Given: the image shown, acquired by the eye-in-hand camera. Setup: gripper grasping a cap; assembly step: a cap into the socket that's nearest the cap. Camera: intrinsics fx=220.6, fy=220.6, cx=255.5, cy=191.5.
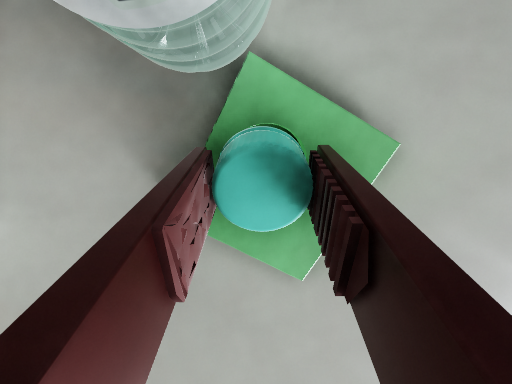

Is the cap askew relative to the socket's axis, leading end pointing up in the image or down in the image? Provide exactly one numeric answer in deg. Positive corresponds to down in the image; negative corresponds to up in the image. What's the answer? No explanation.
-13.5
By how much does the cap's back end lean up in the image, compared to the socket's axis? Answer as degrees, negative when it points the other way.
-13.5
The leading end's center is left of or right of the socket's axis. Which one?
left
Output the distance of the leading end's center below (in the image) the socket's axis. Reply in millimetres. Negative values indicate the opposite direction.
0.2
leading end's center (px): [261, 170]
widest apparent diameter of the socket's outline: 82 px
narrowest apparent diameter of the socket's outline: 80 px
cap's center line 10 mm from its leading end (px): [262, 182]
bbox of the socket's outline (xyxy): [226, 123, 307, 204]
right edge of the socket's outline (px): [307, 165]
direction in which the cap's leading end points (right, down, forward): [0.01, -0.50, 0.87]
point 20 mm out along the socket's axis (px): [268, 175]
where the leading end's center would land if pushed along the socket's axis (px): [261, 166]
